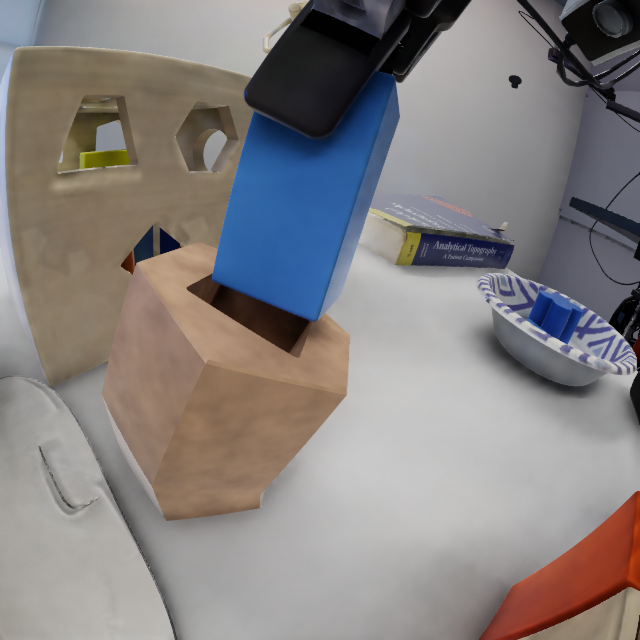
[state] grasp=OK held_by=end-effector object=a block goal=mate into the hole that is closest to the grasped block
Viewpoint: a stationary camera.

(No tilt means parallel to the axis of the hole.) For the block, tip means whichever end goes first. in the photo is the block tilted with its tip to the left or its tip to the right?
right
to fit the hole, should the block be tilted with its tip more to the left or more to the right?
left
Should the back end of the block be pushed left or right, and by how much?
Right, 14.3°
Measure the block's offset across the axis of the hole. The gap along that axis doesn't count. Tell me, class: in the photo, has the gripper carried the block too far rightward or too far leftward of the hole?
It has carried it too far rightward.
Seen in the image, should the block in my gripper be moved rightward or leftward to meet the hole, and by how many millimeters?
Leftward, 3.6 mm
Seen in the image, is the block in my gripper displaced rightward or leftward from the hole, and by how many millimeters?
Rightward, 3.6 mm
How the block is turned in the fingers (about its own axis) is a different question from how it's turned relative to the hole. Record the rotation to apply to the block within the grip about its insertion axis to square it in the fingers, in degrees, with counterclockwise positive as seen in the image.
+10.5°
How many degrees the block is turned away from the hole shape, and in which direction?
9.7° clockwise
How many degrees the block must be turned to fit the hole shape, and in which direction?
9.7° counterclockwise
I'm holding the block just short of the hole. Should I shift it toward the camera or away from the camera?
I should shift it toward the camera.
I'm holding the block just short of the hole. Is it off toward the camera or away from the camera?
It's off away from the camera.
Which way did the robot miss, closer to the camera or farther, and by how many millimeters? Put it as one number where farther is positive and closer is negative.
+6.8 mm
